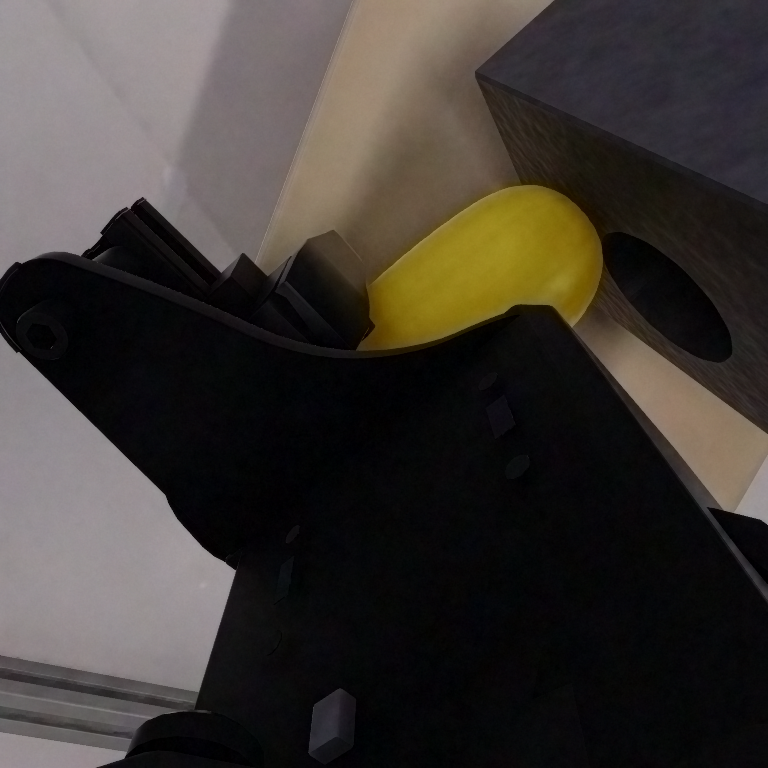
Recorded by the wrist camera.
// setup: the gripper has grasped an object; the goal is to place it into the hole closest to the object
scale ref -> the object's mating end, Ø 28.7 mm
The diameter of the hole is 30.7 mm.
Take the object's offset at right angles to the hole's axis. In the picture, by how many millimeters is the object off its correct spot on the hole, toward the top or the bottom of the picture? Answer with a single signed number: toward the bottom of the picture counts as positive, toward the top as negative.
-21.3 mm

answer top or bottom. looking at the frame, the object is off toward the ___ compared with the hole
top

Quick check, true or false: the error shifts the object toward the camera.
True

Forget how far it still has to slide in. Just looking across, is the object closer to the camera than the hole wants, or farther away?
closer

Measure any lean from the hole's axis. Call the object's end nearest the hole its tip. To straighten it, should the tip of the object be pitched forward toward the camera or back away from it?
The tip should be pitched back away from the camera.

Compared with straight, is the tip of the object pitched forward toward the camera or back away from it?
The tip is pitched forward toward the camera.

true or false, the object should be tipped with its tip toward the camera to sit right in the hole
false
